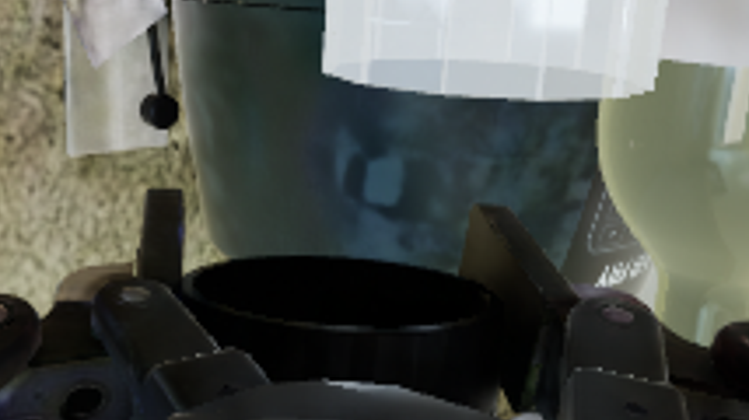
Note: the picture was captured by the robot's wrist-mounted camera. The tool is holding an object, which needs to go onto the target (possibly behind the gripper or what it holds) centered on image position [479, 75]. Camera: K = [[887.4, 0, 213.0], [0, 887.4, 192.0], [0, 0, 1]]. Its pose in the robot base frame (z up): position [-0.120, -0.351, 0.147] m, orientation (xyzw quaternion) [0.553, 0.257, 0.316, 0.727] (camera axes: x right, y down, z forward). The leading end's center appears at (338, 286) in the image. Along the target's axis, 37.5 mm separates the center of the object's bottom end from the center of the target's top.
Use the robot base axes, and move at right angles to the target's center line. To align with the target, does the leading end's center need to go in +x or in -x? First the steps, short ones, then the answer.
Move right ≈ 19.8 mm, along [0.49, 0.87, 0.00]
Move away from the camera ≈ -0.9 mm, along [0.87, -0.49, 0.00]
x: 19.8 × 0.49 + -0.9 × 0.87 = 8.9 mm
Answer: +x
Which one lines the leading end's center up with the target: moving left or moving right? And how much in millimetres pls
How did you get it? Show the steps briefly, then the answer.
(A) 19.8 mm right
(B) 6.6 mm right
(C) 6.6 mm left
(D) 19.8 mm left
Leading end at (338, 286), target at (479, 75)
Gap along the axis ≈ 37.5 mm
Pushed straight on, it lands at (352, 68)
Its miss has a component of 127.8 px left
Scale that way ≈ 6.45 px/mm
Offset = 127.8 / 6.45 = 19.8 mm
Answer: A
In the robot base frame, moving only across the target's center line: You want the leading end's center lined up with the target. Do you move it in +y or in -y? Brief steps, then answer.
Move right ≈ 19.8 mm, along [0.49, 0.87, 0.00]
Move away from the camera ≈ -0.9 mm, along [0.87, -0.49, 0.00]
y: 19.8 × 0.87 + -0.9 × -0.49 = 17.7 mm
Answer: +y
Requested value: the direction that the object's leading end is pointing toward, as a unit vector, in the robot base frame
[0.10, -0.08, -0.99]
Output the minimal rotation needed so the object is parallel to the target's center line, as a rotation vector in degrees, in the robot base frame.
[5, 6, 0]
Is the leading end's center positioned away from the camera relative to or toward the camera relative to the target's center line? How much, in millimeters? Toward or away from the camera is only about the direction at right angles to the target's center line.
Can't tell exactly from this view: somewhere between 9.0 mm toward and 8.0 mm away. A closer look or another angle would help.
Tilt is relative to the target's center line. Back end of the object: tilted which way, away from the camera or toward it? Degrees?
Toward the camera, 7°
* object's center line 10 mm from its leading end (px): (335, 342)
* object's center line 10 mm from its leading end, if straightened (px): (334, 340)
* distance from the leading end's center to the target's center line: 19.8 mm
